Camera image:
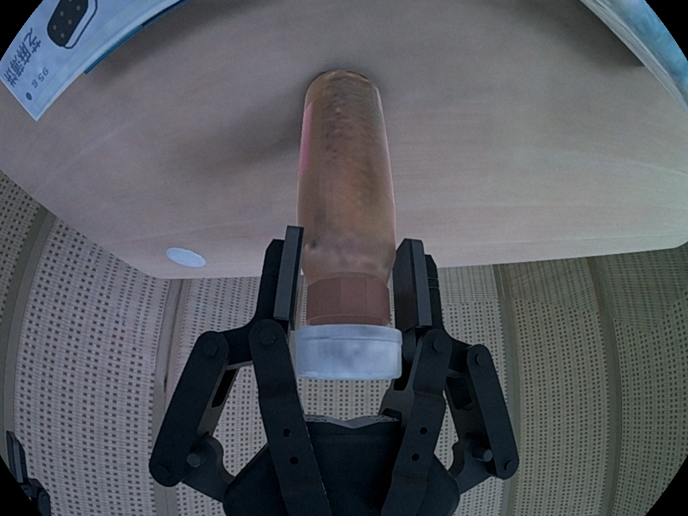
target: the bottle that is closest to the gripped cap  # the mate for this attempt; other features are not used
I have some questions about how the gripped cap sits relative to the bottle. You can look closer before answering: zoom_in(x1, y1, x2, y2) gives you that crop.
zoom_in(270, 260, 460, 450)
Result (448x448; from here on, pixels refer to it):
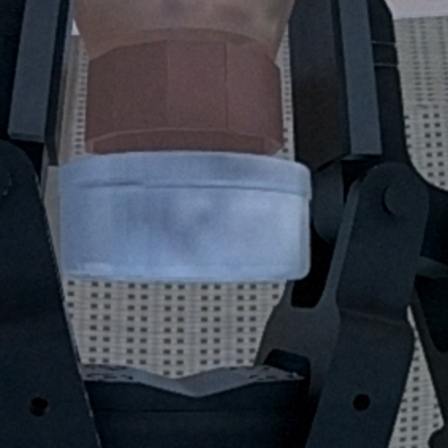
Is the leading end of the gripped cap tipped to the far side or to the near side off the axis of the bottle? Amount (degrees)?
far side, 0.2°
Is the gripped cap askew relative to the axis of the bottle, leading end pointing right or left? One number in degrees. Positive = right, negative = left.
-0.4
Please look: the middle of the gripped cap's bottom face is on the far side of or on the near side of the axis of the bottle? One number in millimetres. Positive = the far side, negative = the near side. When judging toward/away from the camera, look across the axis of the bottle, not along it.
-5.7
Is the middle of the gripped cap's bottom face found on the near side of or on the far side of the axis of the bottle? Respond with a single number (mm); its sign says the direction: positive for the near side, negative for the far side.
5.7
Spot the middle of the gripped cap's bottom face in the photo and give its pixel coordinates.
(184, 175)
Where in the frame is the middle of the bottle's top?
(182, 151)
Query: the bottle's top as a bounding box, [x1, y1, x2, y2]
[82, 128, 282, 168]
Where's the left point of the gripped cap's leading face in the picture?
(60, 172)
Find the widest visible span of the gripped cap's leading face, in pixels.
251 px
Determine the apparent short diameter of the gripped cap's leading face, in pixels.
42 px
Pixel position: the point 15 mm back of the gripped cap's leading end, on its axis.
(183, 266)
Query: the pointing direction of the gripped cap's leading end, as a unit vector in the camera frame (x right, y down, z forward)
[0.01, -0.90, 0.43]
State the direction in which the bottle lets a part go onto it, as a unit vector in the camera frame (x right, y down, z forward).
[0.02, -0.90, 0.43]
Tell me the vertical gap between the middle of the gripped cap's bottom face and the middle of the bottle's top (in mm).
5.2 mm
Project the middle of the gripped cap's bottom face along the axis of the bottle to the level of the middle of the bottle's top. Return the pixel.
(184, 144)
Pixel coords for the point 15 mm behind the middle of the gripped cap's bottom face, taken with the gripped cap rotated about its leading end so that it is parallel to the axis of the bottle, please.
(182, 266)
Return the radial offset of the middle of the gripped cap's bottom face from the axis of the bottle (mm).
5.7 mm
